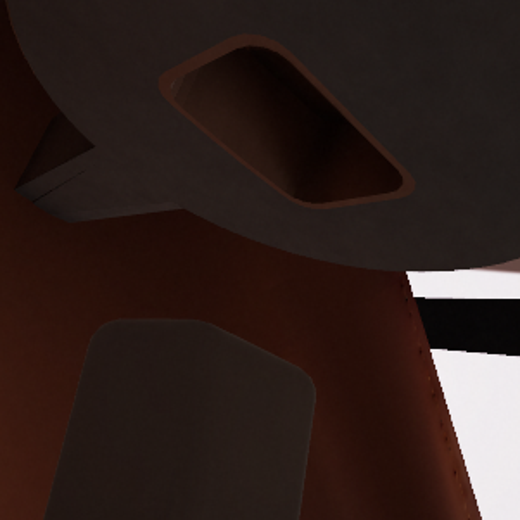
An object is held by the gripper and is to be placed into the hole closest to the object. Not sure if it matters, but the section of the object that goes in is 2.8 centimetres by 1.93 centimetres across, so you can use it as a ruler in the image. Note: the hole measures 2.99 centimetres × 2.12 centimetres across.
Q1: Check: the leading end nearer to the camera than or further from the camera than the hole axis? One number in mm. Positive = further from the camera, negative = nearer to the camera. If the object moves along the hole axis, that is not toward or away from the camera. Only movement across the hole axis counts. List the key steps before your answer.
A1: Leading end at [214, 343], hole at [286, 138]
Gap along the axis ≈ 27.7 mm
Pushed straight in, it lands at [283, 162]
Its miss has a component of 23.0 px further from the camera
Scale that way ≈ 3.78 px/mm
Offset = 23.0 / 3.78 = 6.1 mm
Answer: 6.1
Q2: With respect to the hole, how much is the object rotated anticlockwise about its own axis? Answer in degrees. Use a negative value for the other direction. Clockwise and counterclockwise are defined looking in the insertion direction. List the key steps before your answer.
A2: Across its leading end, its midline runs from [164, 341] to [270, 345]
Matched to the hole, that would run from [174, 345] to [260, 340]
So it's rolled about 13° clockwise
Answer: -13
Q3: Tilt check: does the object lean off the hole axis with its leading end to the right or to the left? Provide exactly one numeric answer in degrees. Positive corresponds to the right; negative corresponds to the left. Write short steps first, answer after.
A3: Leading end at [214, 343]
10 mm back along its center line: [198, 422]
If it were straight, that would be at [185, 418]
The difference has a component of 14.0 px to the right
At about 8.17 px/mm, that's 14.0 / 8.17 = 1.7 mm
Its rear end leans asin(1.7 / 10) = 10° that way, so its leading end points to the left
Answer: -10
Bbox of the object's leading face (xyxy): [93, 311, 320, 370]
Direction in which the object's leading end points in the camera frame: [0.18, -0.94, 0.30]
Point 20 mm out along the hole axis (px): [234, 273]
